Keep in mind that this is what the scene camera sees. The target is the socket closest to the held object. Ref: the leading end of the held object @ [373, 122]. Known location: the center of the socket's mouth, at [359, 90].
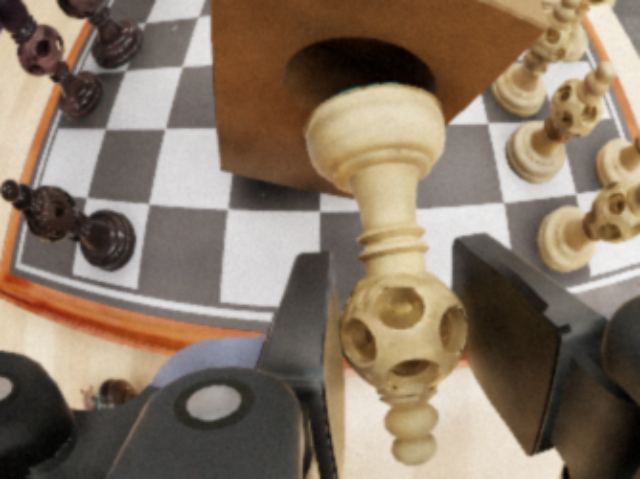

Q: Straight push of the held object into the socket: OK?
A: No. Tilt the held object's tail end 12° to the left and 2° further from the camera, pivoting on its leading end. Shift the held object 3.7 mm to the left and 2.0 mm nearer to the camera. Then push it straight in.

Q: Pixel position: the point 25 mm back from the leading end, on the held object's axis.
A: [392, 239]

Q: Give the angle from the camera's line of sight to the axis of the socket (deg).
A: 55

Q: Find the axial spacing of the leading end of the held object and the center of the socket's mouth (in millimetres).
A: 6.6

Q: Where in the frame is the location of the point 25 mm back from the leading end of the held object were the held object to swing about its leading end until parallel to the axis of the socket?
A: [362, 240]

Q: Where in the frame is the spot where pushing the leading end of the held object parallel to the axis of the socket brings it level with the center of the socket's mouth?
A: [375, 96]
